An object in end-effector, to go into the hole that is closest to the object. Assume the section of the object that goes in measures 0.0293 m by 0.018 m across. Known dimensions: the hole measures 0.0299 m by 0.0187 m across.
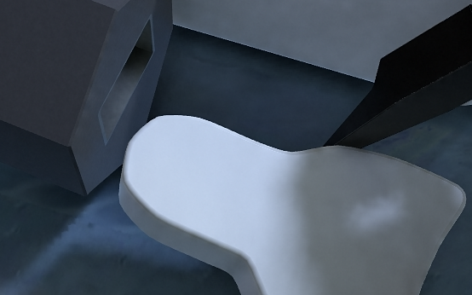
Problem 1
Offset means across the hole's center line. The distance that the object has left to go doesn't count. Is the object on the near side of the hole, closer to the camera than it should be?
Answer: Yes

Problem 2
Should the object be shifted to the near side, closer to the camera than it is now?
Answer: No

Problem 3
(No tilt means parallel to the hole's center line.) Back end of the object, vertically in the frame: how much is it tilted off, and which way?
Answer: 3°, down

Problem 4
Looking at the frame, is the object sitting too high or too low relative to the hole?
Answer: Too low

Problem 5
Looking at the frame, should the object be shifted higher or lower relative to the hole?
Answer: Higher

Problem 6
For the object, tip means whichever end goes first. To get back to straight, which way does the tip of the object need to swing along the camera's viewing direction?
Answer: Away from the camera

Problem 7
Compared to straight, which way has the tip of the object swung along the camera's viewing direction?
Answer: Toward the camera
